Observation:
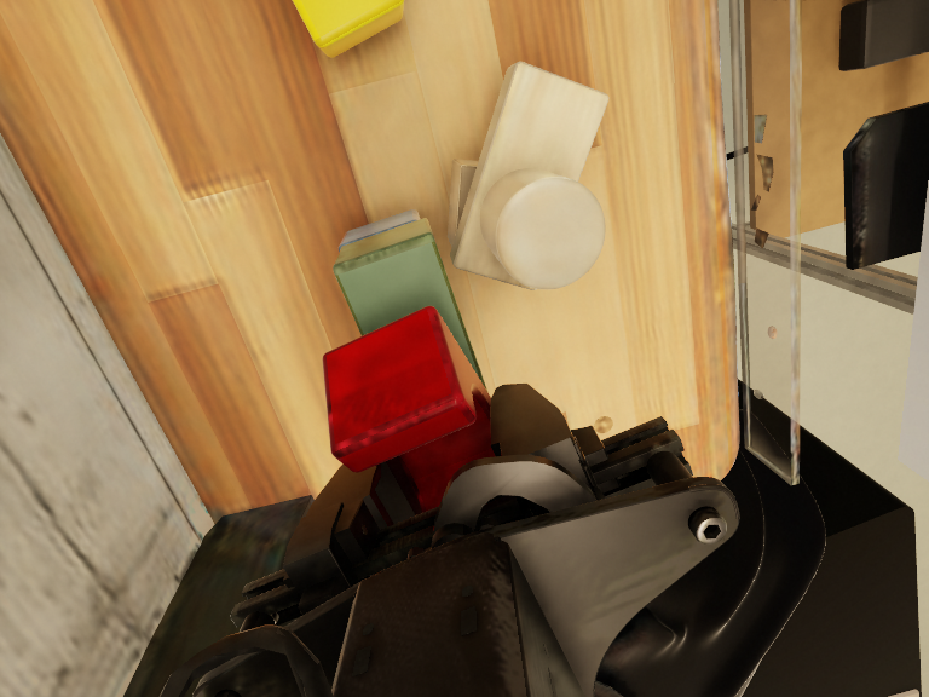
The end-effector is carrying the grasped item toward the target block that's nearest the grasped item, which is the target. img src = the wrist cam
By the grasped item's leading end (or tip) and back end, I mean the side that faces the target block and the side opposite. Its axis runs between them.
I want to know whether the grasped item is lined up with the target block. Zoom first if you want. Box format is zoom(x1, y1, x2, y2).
zoom(160, 190, 610, 640)
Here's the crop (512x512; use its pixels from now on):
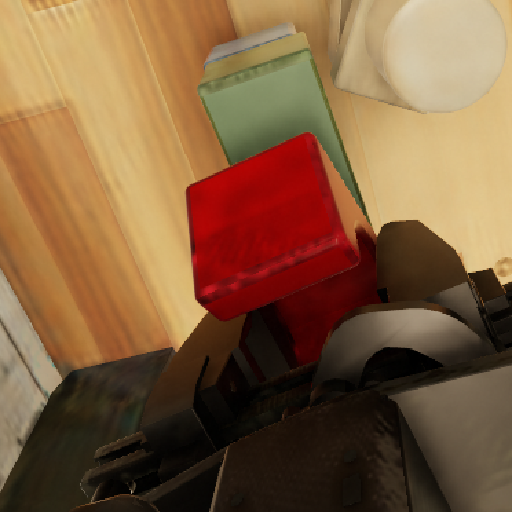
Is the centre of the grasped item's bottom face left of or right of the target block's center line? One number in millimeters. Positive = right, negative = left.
0.8
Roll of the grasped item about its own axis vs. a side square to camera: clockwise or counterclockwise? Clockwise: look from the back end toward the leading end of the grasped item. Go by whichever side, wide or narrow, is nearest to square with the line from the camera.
Counterclockwise
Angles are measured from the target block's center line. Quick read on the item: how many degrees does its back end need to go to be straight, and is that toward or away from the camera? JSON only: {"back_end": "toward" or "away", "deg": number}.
{"back_end": "toward", "deg": 25}
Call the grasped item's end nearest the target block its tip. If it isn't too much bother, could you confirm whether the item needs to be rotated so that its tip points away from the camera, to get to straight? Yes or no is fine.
Yes
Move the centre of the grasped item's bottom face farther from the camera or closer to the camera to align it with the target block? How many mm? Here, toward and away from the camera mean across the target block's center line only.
7.0 mm closer
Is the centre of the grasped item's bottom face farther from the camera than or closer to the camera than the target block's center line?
Farther
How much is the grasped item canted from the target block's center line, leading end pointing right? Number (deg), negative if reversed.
-7
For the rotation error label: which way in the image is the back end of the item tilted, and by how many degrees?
Right, 7°
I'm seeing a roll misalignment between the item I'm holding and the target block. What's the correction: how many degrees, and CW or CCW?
7° CW
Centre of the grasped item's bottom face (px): (303, 229)
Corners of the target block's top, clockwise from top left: (193, 89), (310, 48), (382, 252), (281, 287)
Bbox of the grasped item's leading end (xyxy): [181, 125, 395, 305]
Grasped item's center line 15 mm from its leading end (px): (315, 281)
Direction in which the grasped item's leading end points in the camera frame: [-0.24, -0.71, 0.66]
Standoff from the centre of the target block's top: 17.2 mm
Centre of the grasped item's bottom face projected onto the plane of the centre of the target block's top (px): (300, 200)
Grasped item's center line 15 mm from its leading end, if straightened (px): (306, 260)
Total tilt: 26 deg
